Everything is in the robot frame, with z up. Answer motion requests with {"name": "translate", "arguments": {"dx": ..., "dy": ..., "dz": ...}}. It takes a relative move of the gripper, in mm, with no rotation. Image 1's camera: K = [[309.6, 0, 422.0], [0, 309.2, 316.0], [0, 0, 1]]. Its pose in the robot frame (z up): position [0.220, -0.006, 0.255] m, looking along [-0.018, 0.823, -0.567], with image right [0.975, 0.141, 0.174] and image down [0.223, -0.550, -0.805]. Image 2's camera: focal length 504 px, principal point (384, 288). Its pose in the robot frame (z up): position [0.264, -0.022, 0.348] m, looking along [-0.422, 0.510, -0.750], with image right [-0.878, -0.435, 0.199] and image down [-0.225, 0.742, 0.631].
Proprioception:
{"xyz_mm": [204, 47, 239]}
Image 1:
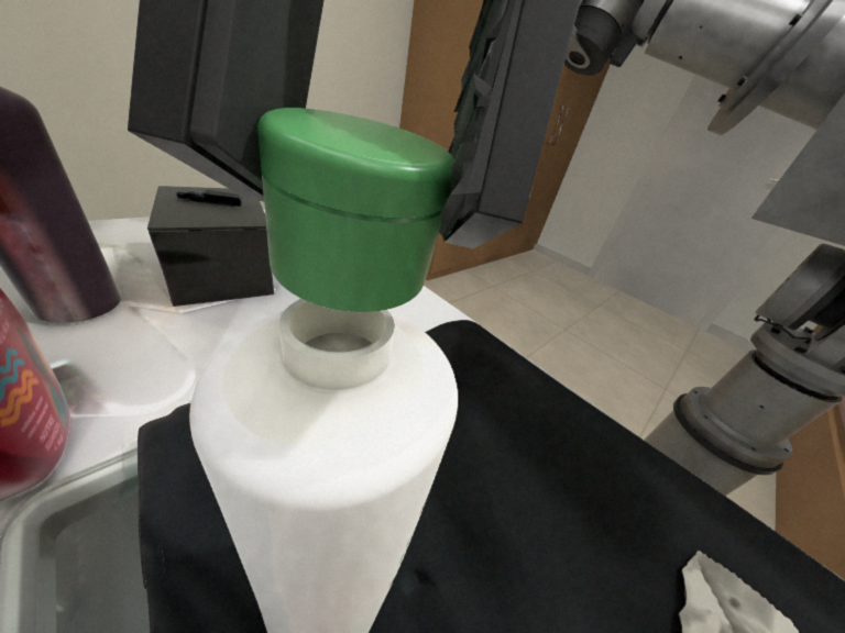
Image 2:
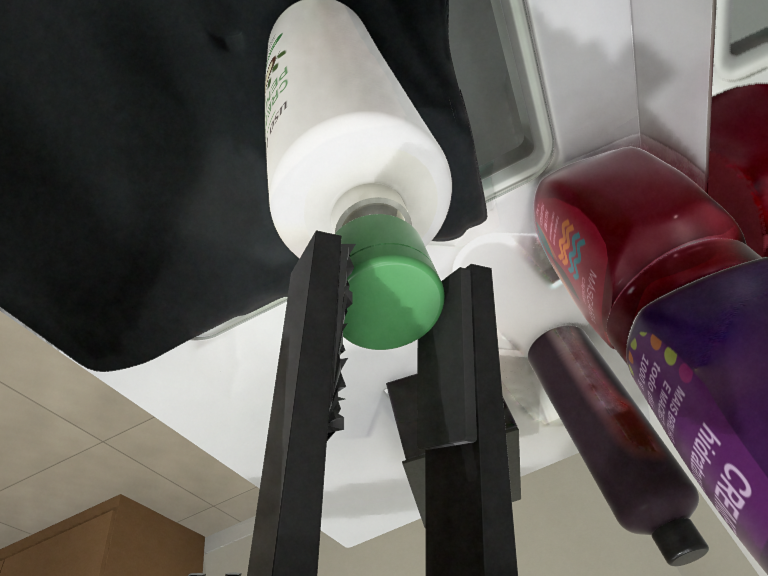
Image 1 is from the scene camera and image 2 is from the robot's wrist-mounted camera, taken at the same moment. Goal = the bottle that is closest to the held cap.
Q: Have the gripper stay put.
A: {"name": "translate", "arguments": {"dx": 0, "dy": 0, "dz": 0}}
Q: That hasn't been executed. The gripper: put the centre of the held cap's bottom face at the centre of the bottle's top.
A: {"name": "translate", "arguments": {"dx": -2, "dy": -2, "dz": -14}}
